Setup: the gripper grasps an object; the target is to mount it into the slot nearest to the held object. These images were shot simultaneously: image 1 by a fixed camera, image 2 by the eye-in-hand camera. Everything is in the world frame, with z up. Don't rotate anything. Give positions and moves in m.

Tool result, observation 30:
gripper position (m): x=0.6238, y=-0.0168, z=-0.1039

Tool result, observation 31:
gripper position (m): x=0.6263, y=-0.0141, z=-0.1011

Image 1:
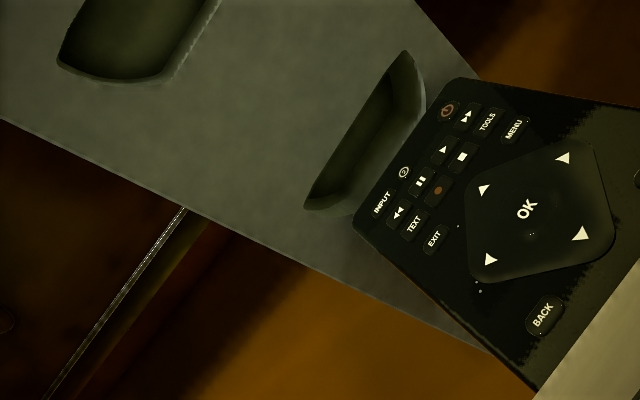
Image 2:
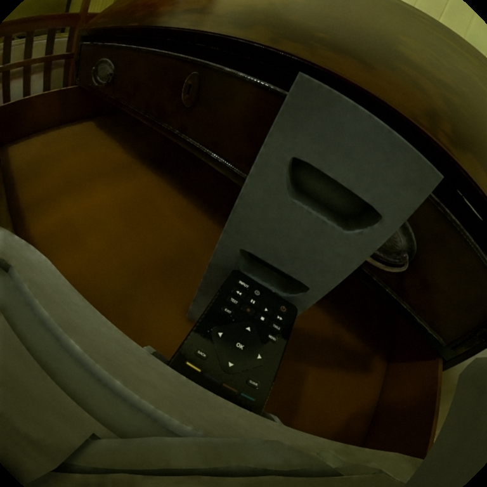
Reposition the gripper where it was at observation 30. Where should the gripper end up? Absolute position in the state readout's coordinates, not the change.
x=0.6238, y=-0.0168, z=-0.1039
